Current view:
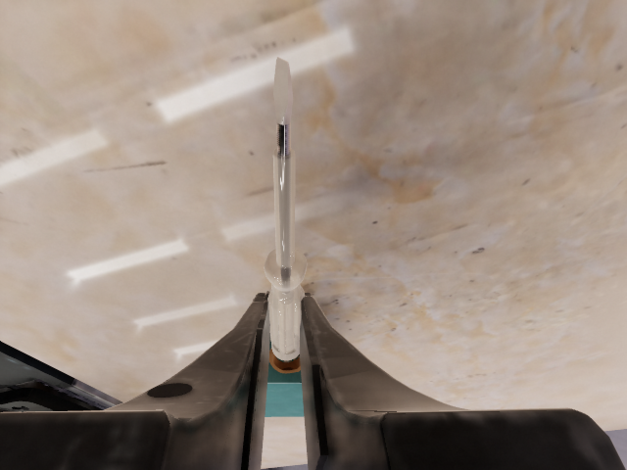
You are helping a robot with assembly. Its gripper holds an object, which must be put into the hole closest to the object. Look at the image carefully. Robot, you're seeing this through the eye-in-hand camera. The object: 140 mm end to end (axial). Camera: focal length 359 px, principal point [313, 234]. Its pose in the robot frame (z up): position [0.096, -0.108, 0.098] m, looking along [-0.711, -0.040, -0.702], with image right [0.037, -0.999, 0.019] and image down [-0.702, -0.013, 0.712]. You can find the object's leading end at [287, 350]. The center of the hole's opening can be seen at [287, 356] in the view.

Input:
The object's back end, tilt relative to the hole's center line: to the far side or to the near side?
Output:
near side
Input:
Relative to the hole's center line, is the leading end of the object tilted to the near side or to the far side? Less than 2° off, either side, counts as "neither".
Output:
far side
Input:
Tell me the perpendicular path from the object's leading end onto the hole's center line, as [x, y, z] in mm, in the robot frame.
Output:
[0.0, -0.3, -2.1]
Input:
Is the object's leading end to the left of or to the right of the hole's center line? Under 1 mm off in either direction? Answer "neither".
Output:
neither
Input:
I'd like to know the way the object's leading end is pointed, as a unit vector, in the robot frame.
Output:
[-1.00, 0.01, -0.09]
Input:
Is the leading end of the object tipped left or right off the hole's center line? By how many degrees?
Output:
0.4° left
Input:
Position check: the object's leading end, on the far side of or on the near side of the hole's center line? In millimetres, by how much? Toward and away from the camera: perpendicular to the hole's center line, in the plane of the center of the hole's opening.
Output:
2.1 mm to the near side
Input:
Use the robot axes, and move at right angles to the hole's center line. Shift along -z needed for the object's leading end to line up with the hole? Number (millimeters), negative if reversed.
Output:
2.1
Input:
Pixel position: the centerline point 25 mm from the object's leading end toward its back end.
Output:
[286, 328]
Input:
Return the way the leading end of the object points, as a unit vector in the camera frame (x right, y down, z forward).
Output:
[-0.05, 0.64, 0.77]
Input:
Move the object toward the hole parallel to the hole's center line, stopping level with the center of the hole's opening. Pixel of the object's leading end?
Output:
[287, 359]
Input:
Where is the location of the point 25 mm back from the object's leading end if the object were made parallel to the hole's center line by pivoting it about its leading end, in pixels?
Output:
[286, 323]
